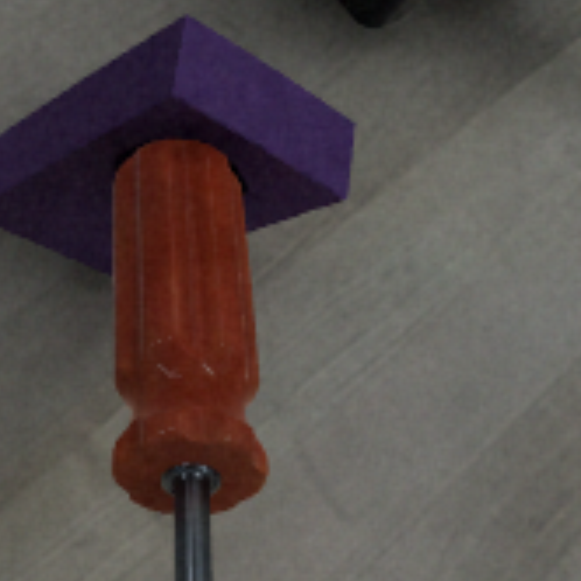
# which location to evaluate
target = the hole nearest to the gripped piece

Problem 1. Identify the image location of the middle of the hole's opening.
(180, 176)
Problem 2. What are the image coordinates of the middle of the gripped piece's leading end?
(176, 175)
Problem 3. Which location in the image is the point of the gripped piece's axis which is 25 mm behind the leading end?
(180, 250)
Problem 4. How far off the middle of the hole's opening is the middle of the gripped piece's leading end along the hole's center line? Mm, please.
4 mm
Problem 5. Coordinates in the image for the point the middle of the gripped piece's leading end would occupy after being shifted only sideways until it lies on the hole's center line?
(177, 191)
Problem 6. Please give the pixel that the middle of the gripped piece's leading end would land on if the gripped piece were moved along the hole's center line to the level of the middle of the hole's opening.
(179, 160)
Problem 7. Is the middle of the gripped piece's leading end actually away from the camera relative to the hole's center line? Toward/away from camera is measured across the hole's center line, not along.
no
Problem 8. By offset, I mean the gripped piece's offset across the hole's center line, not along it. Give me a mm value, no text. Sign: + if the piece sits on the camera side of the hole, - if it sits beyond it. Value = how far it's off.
8
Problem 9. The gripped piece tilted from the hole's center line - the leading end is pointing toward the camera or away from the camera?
away
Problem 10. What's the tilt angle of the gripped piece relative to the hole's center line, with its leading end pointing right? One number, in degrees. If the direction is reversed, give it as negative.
-9
